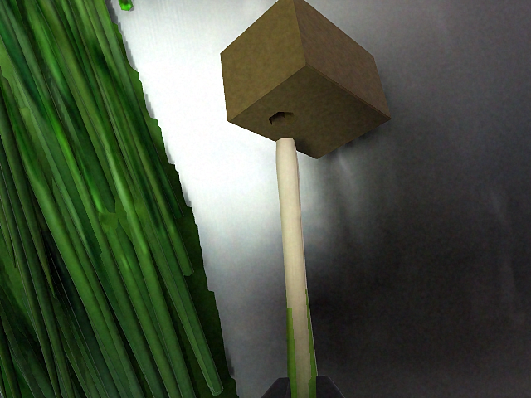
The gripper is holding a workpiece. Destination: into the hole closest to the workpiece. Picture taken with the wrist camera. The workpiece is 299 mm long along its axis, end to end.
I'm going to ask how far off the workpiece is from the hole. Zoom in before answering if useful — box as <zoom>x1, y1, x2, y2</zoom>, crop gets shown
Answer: <zoom>200, 70, 370, 240</zoom>
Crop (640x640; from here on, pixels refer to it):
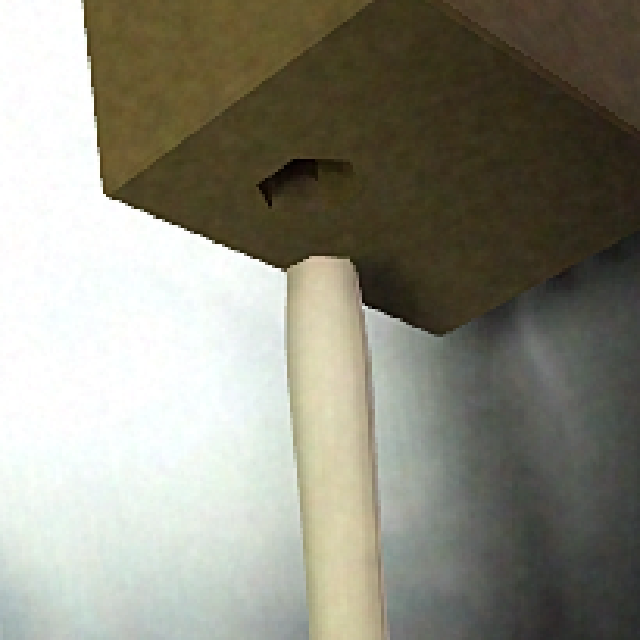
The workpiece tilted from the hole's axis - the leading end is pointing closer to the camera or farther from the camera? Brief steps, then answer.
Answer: Leading end at (321, 258)
20 mm back along its center line: (338, 488)
If it were straight, that would be at (358, 480)
The difference has a component of 6.6 px farther from the camera
At about 4.95 px/mm, that's 6.6 / 4.95 = 1.3 mm
Its rear end leans asin(1.3 / 20) = 4° that way, so its leading end points closer to the camera
=> Closer
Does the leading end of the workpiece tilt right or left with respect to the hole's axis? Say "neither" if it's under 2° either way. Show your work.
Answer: Leading end at (321, 258)
20 mm back along its center line: (338, 488)
If it were straight, that would be at (358, 480)
The difference has a component of 20.8 px left
At about 12.94 px/mm, that's 20.8 / 12.94 = 1.6 mm
Its rear end leans asin(1.6 / 20) = 5° that way, so its leading end points right
=> Right
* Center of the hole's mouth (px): (310, 186)
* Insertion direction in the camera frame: [-0.12, -0.91, 0.39]
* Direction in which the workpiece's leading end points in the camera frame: [-0.05, -0.95, 0.32]
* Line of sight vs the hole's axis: 57°
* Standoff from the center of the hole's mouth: 7.1 mm
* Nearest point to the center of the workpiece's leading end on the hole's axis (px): (322, 259)
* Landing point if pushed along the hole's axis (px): (309, 185)
